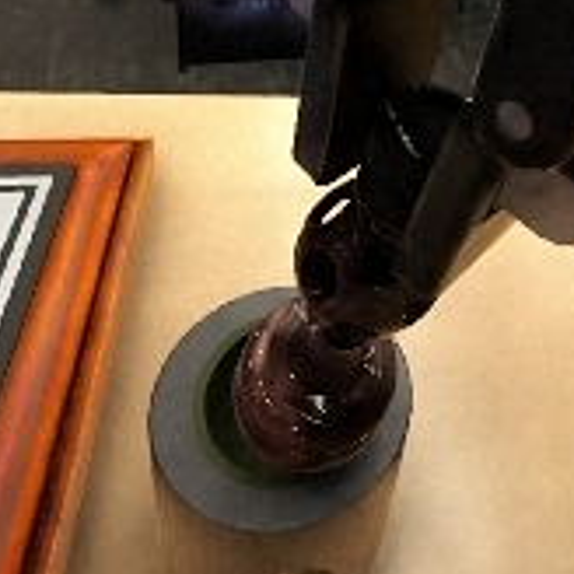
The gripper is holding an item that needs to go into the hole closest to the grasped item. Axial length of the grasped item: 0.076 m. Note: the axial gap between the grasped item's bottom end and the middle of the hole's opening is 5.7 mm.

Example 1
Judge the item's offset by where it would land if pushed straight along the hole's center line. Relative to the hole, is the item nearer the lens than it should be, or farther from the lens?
Nearer
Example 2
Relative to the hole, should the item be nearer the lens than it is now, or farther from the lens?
Farther
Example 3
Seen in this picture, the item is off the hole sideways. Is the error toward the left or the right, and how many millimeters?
Toward the right, 4.7 mm
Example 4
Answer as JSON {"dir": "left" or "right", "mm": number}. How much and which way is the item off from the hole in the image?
{"dir": "right", "mm": 4.7}
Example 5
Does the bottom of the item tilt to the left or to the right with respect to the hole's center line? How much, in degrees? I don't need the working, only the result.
9.0° left
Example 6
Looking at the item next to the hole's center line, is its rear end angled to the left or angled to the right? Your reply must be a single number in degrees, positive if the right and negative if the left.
9.0
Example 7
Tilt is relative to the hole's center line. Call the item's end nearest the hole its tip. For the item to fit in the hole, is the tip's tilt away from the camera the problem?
Yes
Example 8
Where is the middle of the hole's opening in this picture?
(286, 390)
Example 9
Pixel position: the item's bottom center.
(310, 388)
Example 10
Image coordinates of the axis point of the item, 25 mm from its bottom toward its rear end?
(340, 320)
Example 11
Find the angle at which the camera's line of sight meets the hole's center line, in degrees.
31.9
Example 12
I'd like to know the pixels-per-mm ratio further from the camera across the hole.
4.7
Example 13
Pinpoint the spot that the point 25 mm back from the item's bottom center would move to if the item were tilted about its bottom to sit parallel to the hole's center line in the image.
(319, 305)
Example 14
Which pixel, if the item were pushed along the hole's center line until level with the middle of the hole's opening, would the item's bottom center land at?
(308, 405)
